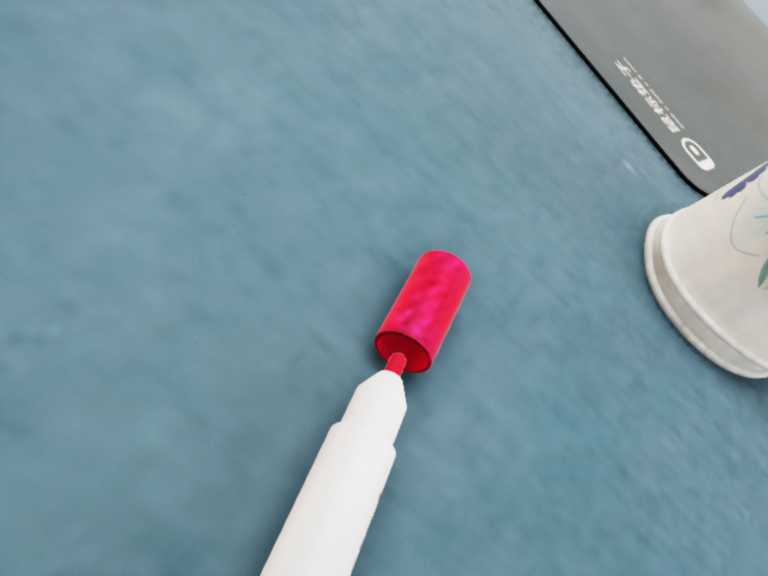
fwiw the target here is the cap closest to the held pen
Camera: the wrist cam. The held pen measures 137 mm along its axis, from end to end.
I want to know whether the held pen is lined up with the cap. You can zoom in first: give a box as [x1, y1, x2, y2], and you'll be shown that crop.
[300, 280, 510, 490]
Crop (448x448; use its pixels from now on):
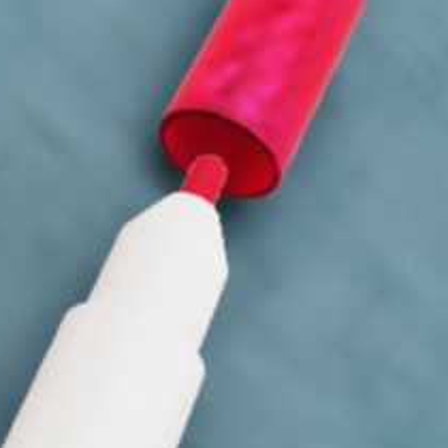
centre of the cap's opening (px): (218, 156)
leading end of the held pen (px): (213, 161)
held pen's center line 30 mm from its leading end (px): (110, 401)
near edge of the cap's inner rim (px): (233, 126)
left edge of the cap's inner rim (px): (166, 128)
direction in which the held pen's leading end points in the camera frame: [0.34, -0.67, 0.66]
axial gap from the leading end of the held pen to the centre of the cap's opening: 5.0 mm
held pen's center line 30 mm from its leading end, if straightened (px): (89, 399)
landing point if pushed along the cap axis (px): (230, 127)
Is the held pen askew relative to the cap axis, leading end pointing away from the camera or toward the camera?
away
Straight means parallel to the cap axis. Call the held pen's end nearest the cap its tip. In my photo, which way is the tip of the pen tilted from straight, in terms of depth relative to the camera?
Away from the camera
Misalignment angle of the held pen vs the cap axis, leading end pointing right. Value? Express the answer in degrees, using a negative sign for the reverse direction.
-3
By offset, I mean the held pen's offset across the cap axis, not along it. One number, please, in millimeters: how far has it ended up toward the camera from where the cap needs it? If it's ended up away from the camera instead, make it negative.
+6.4 mm
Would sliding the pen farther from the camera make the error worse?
No
